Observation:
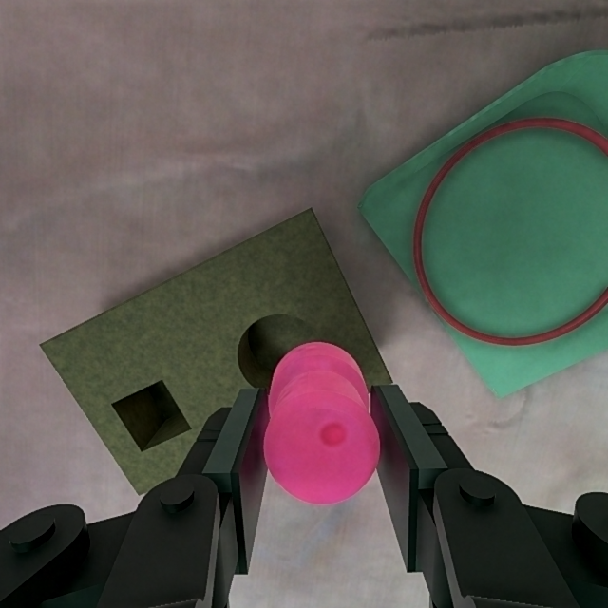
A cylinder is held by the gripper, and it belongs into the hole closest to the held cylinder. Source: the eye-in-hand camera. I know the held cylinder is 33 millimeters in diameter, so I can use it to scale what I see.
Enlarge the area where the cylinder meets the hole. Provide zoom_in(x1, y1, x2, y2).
zoom_in(160, 310, 410, 560)
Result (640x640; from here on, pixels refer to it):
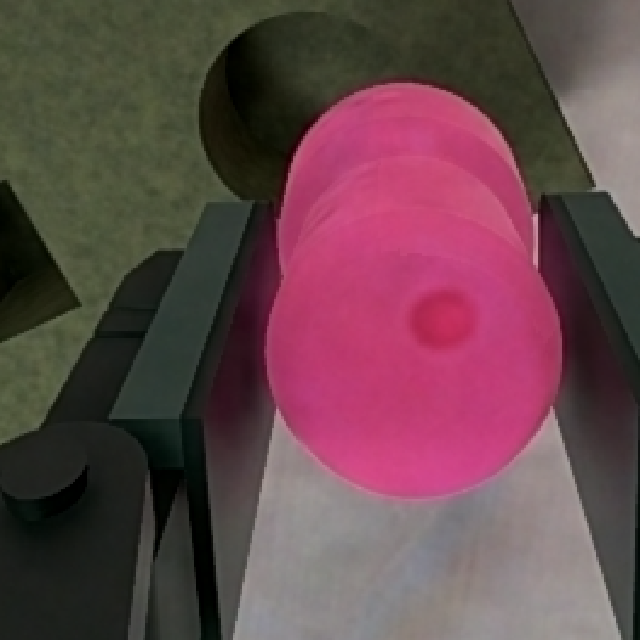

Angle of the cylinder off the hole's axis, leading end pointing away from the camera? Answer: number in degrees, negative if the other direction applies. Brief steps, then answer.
If it were straight, the cylinder would be seen about 24° from end-on
It's seen about 20° from end-on
Its back end leans 24 - 20 = 4° towards the camera, so its leading end points away from the camera
Answer: 4

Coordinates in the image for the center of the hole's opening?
(308, 119)

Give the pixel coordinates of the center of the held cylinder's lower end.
(403, 192)

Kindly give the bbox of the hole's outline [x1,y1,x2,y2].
[198, 12, 418, 222]

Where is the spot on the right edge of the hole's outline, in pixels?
(419, 126)

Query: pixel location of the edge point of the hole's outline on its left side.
(197, 113)

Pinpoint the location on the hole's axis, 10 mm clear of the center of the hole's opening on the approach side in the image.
(304, 140)

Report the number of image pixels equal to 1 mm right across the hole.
5.7

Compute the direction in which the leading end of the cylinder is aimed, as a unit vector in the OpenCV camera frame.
[0.02, -0.12, 0.99]

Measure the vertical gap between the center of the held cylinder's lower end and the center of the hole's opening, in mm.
28.1 mm

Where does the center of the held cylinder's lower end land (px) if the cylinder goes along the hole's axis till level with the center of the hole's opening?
(397, 124)

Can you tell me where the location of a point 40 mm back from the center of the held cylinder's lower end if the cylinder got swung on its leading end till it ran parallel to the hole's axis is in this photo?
(416, 360)
